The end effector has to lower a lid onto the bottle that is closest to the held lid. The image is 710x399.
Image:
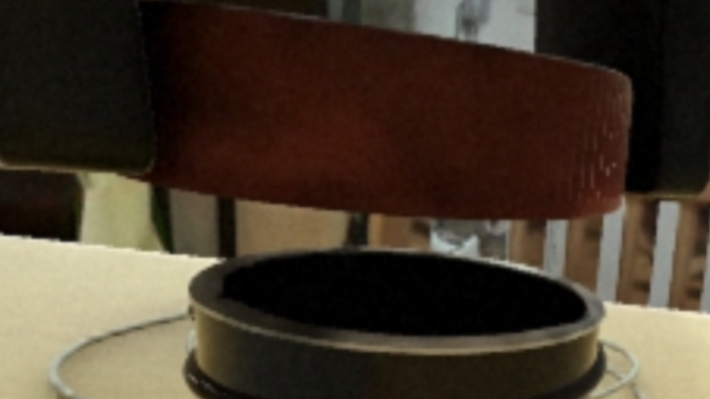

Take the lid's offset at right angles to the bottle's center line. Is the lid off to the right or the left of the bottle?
It's off to the left.
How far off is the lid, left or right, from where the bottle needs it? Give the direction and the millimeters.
2.6 mm left
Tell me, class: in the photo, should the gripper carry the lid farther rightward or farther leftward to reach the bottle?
It should carry it farther rightward.
